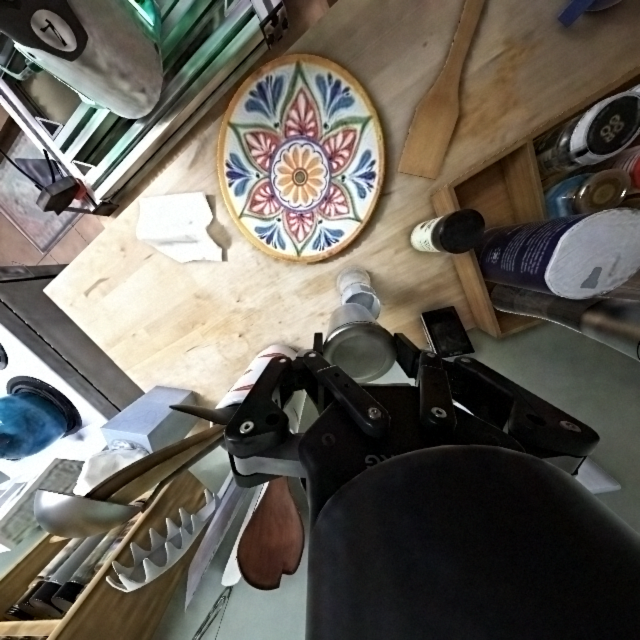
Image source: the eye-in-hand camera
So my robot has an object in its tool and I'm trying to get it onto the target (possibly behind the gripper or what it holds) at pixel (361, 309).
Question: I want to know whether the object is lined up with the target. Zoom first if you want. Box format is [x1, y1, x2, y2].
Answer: [290, 270, 410, 390]
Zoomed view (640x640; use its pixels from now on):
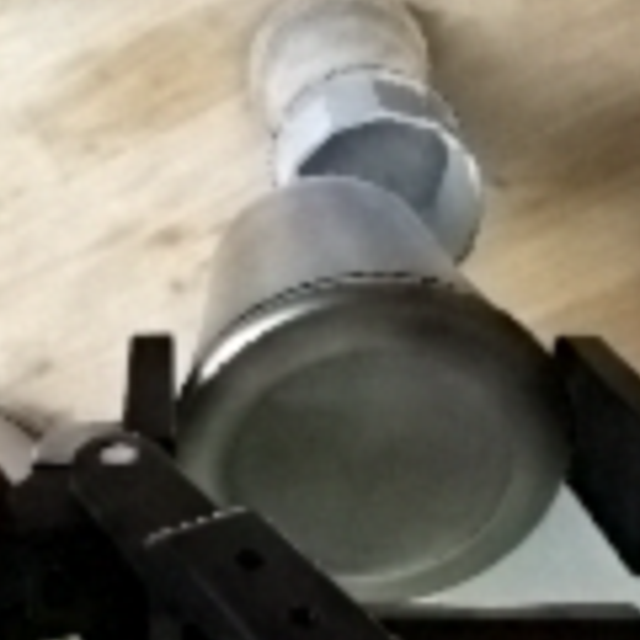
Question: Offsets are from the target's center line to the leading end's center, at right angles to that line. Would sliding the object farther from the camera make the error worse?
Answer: Yes
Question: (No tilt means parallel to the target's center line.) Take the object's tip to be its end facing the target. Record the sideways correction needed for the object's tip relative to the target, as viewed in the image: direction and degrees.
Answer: Right, 3°
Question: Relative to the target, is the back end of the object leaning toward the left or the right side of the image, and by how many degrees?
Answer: Toward the right side, 3 degrees
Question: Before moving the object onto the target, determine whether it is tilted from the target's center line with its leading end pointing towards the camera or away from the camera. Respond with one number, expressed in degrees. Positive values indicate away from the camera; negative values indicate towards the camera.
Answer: -9
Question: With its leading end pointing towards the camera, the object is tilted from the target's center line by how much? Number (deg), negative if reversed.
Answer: 9
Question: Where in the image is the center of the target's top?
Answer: [382, 210]
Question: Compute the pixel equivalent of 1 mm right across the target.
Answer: 4.8
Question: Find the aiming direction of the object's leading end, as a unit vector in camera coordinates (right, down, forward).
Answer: [0.02, -0.48, 0.88]
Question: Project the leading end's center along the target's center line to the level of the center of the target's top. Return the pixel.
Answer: [319, 270]
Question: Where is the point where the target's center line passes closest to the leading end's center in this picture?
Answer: [384, 216]
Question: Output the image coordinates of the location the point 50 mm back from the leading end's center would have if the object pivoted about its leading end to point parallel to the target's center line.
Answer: [333, 386]
